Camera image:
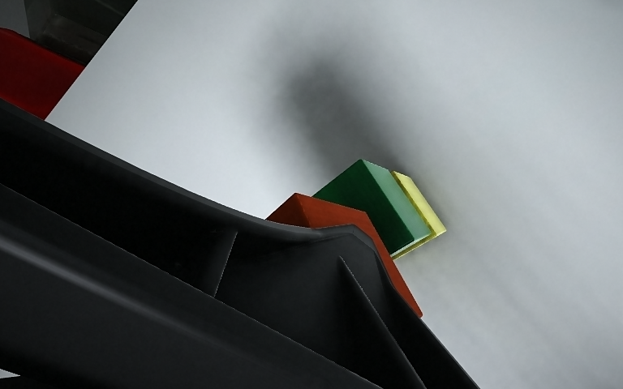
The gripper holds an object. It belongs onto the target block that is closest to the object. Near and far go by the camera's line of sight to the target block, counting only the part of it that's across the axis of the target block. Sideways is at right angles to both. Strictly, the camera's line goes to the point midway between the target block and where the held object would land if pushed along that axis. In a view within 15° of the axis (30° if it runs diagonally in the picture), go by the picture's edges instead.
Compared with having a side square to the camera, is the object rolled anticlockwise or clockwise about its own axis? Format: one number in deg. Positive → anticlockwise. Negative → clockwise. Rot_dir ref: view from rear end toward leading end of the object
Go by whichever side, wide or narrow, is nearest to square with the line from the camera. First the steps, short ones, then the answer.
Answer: Across its leading end, its midline runs from (328, 239) to (375, 340)
Square to the camera, that would run from (343, 232) to (356, 344)
So it's rolled about 22° anticlockwise
So: 22

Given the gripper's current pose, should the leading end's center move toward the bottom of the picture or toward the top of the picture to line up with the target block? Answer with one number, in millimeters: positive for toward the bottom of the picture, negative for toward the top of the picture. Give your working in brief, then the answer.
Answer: Leading end at (349, 285), target block at (347, 223)
Gap along the axis ≈ 17.9 mm
Pushed straight on, it lands at (363, 277)
Its miss has a component of 56.9 px toward the bottom of the picture
Scale that way ≈ 1.95 px/mm
Offset = 56.9 / 1.95 = 29.2 mm
So: -29.2

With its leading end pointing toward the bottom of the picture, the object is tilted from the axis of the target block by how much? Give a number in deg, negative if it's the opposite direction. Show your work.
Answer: Leading end at (349, 285)
10 mm back along its center line: (337, 286)
If it were straight, that would be at (340, 290)
The difference has a component of 4.4 px toward the top of the picture
At about 2.38 px/mm, that's 4.4 / 2.38 = 1.8 mm
Its rear end leans asin(1.8 / 10) = 10° that way, so its leading end points toward the bottom of the picture
So: 10

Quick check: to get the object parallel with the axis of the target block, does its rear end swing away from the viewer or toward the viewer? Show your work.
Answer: Leading end at (349, 285)
10 mm back along its center line: (337, 286)
If it were straight, that would be at (340, 290)
The difference has a component of 2.0 px away from the viewer
At about 2.01 px/mm, that's 2.0 / 2.01 = 1.0 mm
Its rear end leans asin(1.0 / 10) = 6° that way, so its leading end points toward the viewer
So: toward

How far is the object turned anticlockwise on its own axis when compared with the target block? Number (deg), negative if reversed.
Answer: 1
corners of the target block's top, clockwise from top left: (293, 209), (360, 157), (415, 240), (335, 287)
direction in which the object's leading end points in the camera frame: [0.63, 0.18, 0.76]
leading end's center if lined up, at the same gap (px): (332, 224)
